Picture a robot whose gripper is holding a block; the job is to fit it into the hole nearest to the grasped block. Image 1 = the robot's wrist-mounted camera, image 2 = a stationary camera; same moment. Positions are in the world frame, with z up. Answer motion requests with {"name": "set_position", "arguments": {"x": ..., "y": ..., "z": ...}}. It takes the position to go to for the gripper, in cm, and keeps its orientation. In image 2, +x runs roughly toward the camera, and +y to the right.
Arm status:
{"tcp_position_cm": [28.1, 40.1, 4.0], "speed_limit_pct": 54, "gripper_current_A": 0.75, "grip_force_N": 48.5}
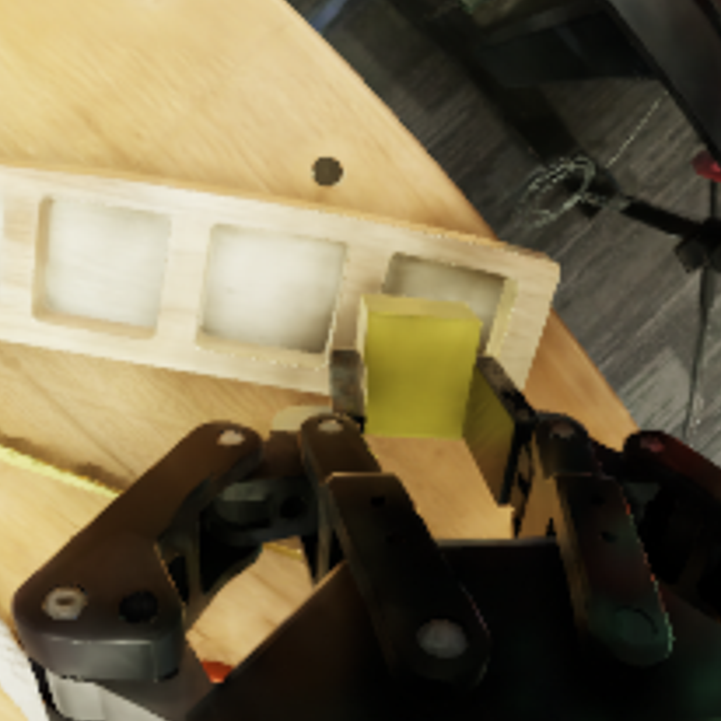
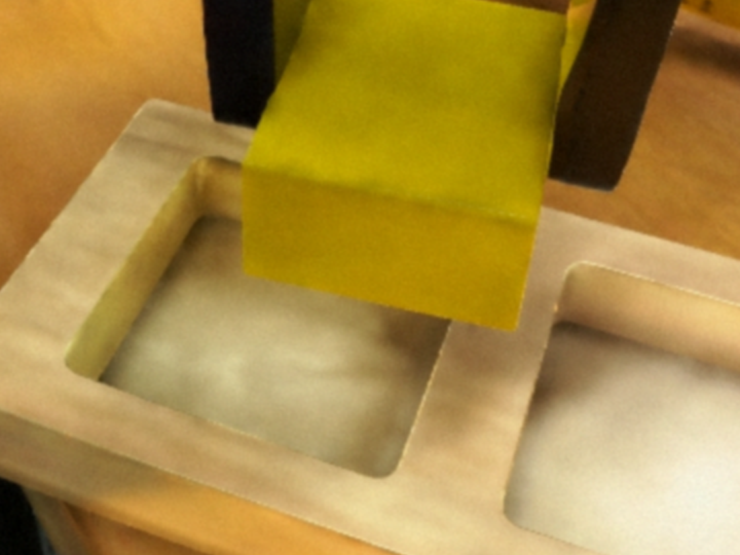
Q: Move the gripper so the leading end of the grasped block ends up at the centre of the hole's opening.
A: {"name": "set_position", "arguments": {"x": 28.1, "y": 38.8, "z": 2.2}}
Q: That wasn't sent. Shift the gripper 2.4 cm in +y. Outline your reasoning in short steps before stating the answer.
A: Now at [28.1, 40.1, 4.0]
Move by [0.0, 2.4, 0.0]
x: 28.1 + 0.0 = 28.1
y: 40.1 + 2.4 = 42.5
z: 4.0 + 0.0 = 4.0
So: {"name": "set_position", "arguments": {"x": 28.1, "y": 42.5, "z": 4.0}}
